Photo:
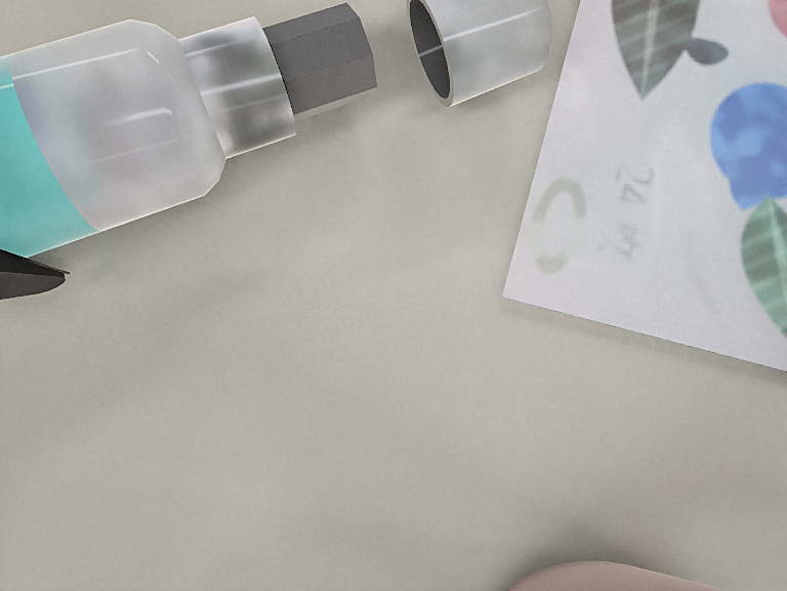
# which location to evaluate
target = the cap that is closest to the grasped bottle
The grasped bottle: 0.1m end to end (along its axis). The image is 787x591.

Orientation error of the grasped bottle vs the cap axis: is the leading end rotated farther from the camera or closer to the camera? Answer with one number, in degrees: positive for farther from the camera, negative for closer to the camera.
+6

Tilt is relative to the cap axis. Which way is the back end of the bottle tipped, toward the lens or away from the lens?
Toward the lens

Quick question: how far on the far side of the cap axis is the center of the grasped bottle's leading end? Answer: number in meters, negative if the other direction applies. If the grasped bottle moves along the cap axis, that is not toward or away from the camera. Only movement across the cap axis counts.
+0.0075

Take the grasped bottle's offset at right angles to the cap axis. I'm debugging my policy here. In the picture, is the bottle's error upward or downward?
Upward

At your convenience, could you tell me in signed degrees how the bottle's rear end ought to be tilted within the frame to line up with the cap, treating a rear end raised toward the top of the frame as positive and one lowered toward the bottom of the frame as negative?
-3°

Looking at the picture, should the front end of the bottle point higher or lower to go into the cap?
higher
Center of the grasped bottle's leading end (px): (359, 50)
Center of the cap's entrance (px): (429, 49)
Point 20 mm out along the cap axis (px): (342, 84)
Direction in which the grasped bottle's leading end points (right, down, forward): [0.91, -0.37, 0.17]
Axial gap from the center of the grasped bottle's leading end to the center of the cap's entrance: 0.0131 m
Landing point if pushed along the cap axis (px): (413, 29)
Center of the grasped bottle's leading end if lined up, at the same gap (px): (372, 72)
